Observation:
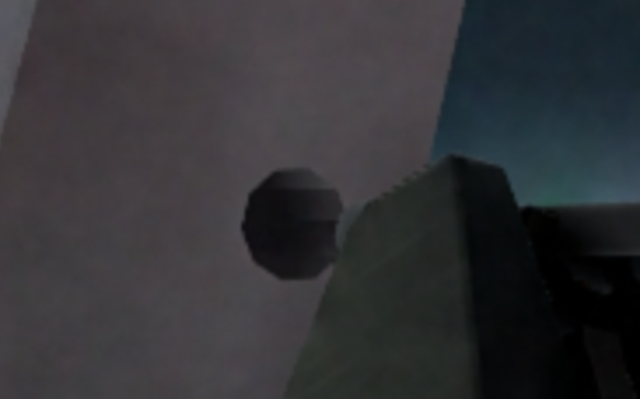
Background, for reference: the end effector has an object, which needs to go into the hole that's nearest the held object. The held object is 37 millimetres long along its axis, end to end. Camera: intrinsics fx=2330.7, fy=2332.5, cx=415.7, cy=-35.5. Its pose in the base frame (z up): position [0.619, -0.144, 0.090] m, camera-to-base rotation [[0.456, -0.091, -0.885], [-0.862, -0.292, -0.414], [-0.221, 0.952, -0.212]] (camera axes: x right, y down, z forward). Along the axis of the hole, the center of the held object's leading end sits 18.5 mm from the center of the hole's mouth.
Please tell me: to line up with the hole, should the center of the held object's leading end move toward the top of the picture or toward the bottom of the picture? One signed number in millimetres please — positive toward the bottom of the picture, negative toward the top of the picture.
-0.5
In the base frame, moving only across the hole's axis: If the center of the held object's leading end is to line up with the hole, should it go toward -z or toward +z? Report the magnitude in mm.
1.4 mm -z
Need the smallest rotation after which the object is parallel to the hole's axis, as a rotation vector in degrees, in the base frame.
[0, -1, 0]
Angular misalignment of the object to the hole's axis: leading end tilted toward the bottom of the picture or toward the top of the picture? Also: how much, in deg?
1° down
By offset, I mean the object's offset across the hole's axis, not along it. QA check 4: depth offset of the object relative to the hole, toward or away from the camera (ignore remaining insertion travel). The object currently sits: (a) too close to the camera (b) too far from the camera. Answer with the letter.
a
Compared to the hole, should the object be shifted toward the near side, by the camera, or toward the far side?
Toward the far side, 3.9 mm.
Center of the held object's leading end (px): (364, 235)
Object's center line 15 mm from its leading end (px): (492, 232)
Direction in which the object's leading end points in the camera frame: [-0.46, 0.11, 0.88]
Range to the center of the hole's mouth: 15.3 cm
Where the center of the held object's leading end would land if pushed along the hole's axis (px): (239, 231)
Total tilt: 1°
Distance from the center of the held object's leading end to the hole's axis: 4.0 mm
